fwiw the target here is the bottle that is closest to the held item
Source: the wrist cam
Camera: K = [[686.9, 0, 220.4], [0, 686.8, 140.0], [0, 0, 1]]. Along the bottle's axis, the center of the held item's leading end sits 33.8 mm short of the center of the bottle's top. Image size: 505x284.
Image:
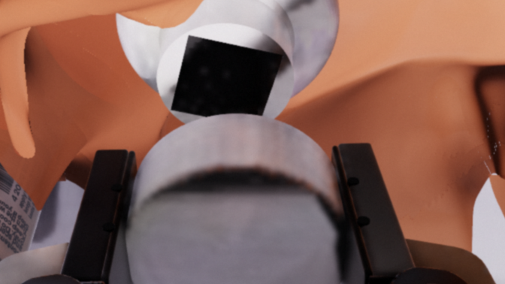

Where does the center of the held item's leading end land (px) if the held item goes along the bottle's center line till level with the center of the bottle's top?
[237, 93]
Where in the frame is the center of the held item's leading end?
[236, 201]
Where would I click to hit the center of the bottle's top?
[225, 82]
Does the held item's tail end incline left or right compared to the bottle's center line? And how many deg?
1° right
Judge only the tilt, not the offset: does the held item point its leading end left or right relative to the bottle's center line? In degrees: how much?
1° left
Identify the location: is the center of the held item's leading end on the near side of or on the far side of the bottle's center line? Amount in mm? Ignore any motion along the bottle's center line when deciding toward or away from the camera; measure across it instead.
3 mm to the far side
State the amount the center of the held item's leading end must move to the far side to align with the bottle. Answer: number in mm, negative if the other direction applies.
-3
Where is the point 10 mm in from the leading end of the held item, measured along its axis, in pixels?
[236, 236]
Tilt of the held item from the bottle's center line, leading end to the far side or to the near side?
Far side
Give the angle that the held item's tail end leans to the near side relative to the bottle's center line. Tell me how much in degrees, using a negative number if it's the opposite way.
7
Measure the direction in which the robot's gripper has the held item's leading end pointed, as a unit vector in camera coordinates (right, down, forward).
[0.02, -0.56, 0.83]
